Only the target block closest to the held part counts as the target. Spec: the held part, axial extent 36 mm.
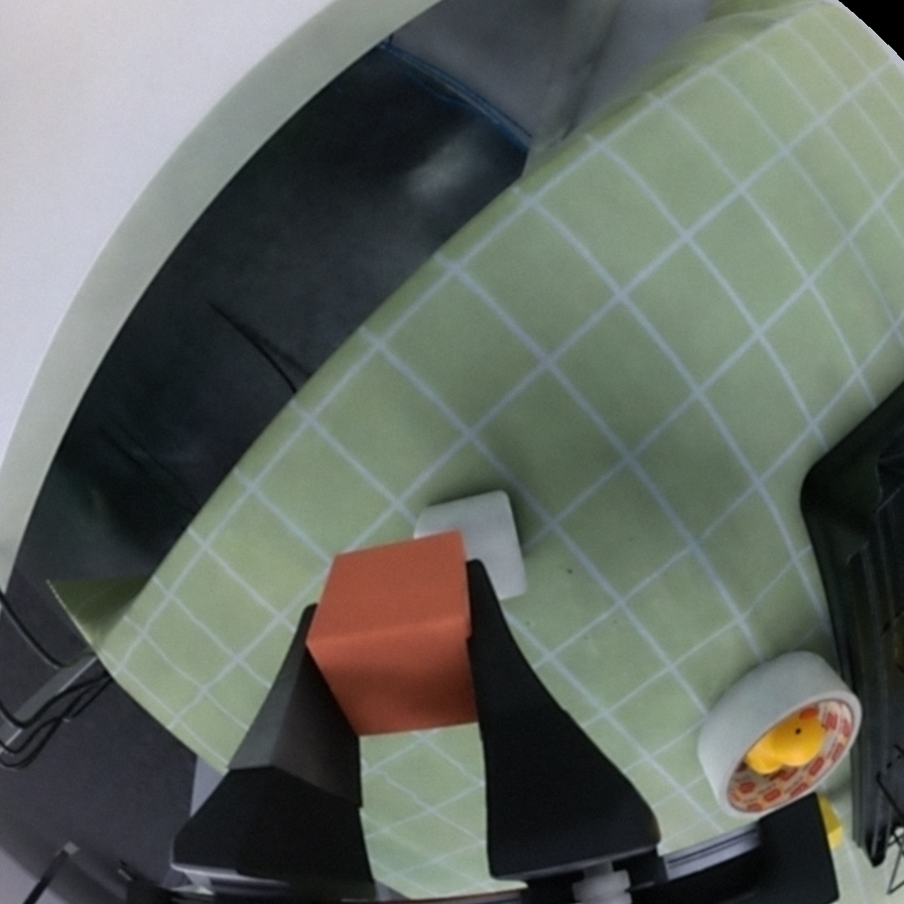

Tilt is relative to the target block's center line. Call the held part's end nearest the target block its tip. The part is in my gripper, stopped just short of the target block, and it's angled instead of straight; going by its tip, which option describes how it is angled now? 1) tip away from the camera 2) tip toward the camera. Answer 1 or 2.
2
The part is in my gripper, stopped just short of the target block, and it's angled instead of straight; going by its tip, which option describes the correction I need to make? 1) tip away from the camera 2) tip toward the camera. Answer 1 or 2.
1
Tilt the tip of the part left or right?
Right
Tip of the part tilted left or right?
Left
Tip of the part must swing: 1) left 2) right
2
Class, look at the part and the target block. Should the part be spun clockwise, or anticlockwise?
anticlockwise
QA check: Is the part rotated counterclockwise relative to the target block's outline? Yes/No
No
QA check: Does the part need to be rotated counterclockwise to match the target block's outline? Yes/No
Yes
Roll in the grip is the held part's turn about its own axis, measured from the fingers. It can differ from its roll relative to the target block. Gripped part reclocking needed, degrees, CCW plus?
+6°
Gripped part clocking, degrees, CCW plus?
-6°
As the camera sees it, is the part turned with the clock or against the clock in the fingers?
with
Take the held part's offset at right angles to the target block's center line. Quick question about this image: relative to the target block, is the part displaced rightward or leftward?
It's displaced leftward.
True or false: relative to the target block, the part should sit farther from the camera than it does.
True
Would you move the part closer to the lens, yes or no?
No
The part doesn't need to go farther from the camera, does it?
Yes, it does.
